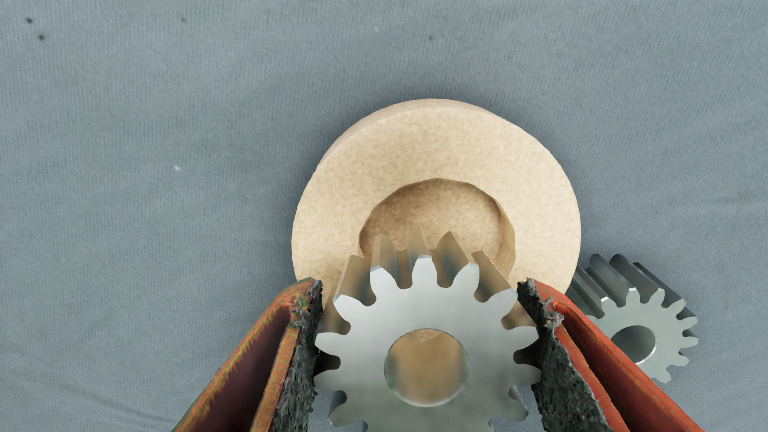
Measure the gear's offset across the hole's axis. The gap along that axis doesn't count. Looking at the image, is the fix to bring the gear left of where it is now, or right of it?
The fix is to bring it right.
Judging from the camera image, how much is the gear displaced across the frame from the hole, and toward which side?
7.8 mm toward the left
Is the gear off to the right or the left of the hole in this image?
The left
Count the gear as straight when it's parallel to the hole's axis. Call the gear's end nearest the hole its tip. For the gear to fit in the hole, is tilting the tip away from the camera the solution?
No
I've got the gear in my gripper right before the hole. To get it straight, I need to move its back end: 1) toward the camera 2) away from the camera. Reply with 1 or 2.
2
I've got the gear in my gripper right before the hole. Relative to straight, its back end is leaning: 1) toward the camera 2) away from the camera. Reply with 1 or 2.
1
